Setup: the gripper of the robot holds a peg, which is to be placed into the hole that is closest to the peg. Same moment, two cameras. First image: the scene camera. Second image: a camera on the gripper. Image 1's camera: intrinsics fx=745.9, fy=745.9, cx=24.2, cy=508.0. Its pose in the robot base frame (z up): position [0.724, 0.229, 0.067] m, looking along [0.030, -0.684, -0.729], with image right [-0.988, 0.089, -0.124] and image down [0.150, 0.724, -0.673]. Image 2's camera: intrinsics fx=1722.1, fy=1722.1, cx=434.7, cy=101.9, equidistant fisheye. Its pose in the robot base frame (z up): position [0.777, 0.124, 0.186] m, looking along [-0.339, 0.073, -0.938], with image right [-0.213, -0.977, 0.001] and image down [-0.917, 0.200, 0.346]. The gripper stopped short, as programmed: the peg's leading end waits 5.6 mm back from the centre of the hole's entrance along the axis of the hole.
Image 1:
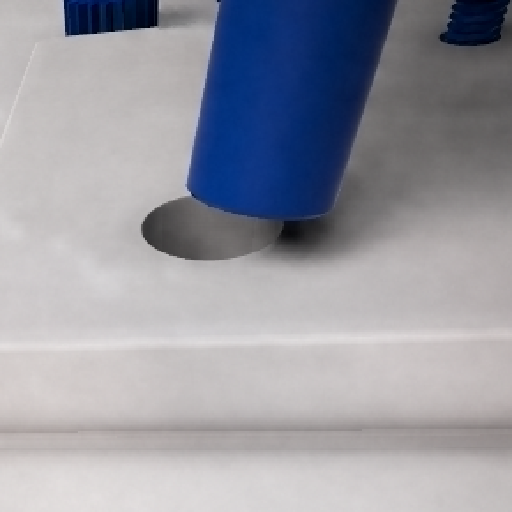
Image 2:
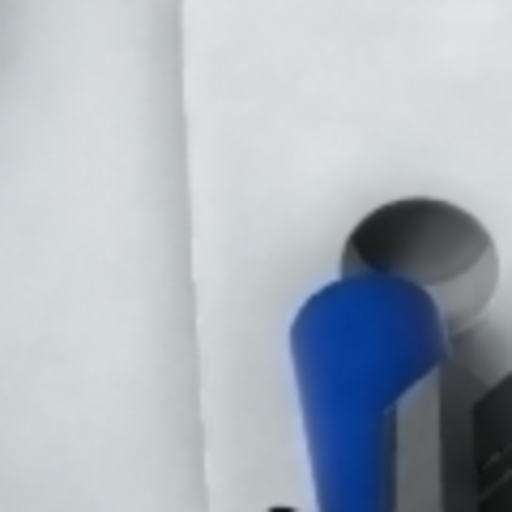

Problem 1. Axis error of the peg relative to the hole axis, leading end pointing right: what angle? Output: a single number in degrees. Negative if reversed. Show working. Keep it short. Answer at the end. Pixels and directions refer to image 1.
Leading end at (258,197)
10 mm back along its center line: (282,97)
If it were straight, that would be at (268,102)
The difference has a component of 14.7 px right
At about 10.21 px/mm, that's 14.7 / 10.21 = 1.4 mm
Its tail end leans asin(1.4 / 10) = 8° that way, so its leading end points left
Answer: -8

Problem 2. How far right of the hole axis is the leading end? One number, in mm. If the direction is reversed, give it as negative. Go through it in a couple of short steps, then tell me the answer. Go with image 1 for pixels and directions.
Leading end at (258,197), hole at (211,223)
Gap along the axis ≈ 5.6 mm
Pushed straight in, it lands at (253,244)
Its miss has a component of 43.9 px right
Scale that way ≈ 8.59 px/mm
Offset = 43.9 / 8.59 = 5.1 mm
Answer: 5.1

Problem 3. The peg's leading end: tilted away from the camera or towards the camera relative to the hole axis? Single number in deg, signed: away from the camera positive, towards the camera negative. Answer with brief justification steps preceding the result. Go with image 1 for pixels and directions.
If it were straight, the peg would be seen about 64° from end-on
It's seen about 76° from end-on
Its tail end leans 76 - 64 = 12° away from the camera, so its leading end points towards the camera
Answer: -12

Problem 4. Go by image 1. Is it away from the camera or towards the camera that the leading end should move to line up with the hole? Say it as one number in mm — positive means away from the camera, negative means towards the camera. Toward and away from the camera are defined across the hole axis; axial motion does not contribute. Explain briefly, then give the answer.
Image 1: leading end at (258,197), hole at (211,223)
Image 2: leading end at (365,334), hole at (420,271)
Let g be the gap along the axis, d the offset away from image 1's camera, and s the offset to the right in image 1
s ≈ 5.1 mm
In image 1 it looks 2.6 mm out along the axis: 0.89 g + 0.46 d - 0.01 s = 2.6
In image 2 it looks -5.6 mm across the axis (right is positive): 1.0 d - 0.08 s = -5.6
Solving: g = 5.7 mm, d = -5.2 mm
Answer: 5.2
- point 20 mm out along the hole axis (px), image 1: (222,40)
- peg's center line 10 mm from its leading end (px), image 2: (379,393)
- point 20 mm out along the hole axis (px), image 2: (418,362)
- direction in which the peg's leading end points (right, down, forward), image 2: [-0.17, -0.49, 0.86]
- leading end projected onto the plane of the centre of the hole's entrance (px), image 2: (367,309)
